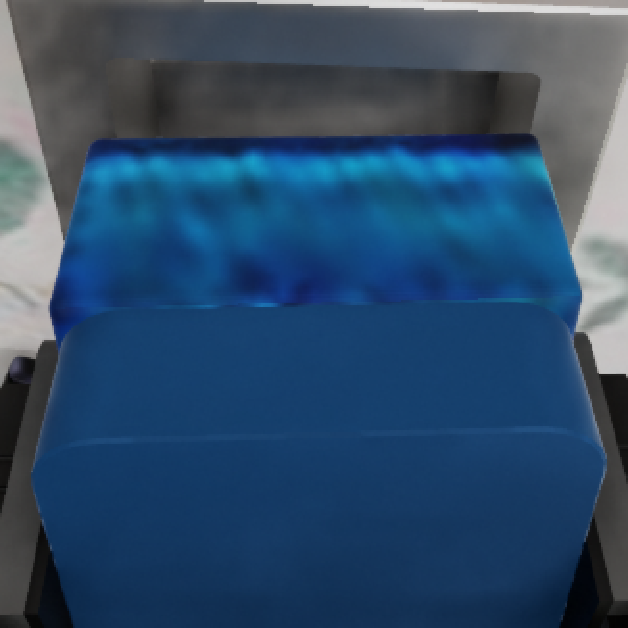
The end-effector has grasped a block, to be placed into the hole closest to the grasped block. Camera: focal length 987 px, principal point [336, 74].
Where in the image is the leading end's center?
[316, 283]
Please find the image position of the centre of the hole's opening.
[319, 209]
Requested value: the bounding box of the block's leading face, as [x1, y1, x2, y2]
[89, 126, 539, 408]
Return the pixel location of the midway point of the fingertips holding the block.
[317, 377]
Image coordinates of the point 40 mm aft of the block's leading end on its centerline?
[322, 518]
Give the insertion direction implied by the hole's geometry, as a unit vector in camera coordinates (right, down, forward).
[0.02, -0.66, 0.75]
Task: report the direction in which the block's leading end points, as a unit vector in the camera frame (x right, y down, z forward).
[-0.04, -0.58, 0.81]
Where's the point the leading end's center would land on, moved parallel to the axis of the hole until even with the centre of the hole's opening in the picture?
[319, 212]
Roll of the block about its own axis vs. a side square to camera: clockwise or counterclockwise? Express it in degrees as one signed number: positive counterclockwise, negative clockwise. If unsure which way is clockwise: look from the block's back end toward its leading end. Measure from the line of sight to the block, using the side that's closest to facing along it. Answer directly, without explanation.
-1
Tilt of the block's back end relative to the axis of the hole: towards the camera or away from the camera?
towards
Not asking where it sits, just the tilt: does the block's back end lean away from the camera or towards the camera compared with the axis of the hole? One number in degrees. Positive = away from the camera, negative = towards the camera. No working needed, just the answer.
-6
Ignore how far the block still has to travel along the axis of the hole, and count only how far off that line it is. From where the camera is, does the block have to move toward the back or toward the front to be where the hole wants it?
front
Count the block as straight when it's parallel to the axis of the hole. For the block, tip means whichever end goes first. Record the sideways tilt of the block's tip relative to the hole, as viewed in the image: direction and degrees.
Left, 3°
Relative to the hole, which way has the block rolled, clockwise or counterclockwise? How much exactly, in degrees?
counterclockwise, 1 deg
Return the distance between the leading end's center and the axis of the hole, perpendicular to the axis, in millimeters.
1.0 mm
